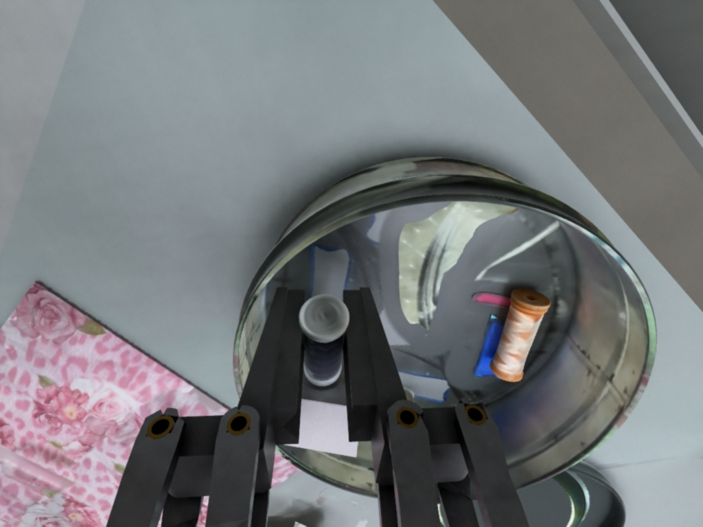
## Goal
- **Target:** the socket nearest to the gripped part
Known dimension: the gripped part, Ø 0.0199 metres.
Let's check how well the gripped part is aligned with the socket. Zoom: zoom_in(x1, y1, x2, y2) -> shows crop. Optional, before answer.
zoom_in(190, 240, 430, 480)
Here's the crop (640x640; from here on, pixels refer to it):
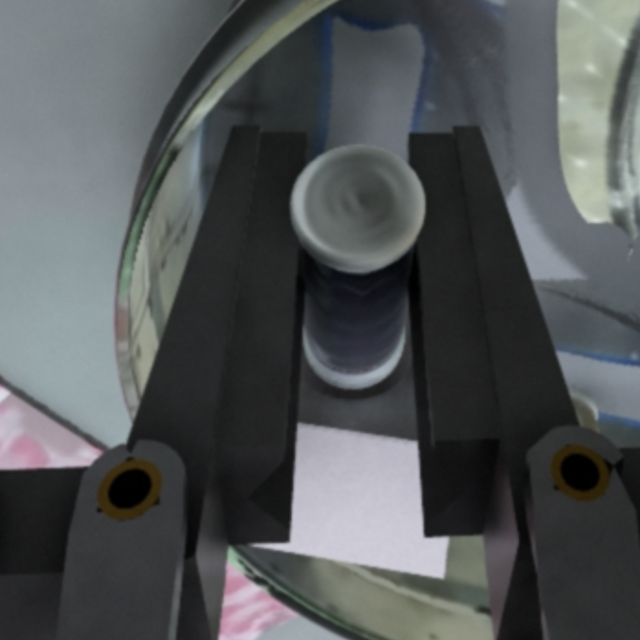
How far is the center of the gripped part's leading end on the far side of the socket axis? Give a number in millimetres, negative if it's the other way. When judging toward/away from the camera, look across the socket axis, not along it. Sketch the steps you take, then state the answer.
Leading end at (354, 338), socket at (354, 353)
Gap along the axis ≈ 4.1 mm
Pushed straight in, it lands at (354, 353)
Its miss has a component of 0.5 px to the near side
Scale that way ≈ 3.77 px/mm
Offset = 0.5 / 3.77 = 0.1 mm
=> -0.1
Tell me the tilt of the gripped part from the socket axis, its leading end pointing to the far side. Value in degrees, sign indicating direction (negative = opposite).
+26
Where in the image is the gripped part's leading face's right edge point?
(404, 337)
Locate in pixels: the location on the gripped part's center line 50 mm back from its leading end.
(357, 225)
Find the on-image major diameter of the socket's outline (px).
116 px
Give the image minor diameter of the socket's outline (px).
87 px
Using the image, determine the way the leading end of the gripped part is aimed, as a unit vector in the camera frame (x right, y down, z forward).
[-0.08, 0.60, 0.79]
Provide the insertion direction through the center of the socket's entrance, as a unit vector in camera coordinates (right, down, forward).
[-0.05, 0.89, 0.45]
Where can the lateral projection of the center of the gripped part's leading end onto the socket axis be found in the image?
(354, 338)
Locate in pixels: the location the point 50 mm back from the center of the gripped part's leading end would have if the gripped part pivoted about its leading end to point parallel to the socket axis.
(356, 123)
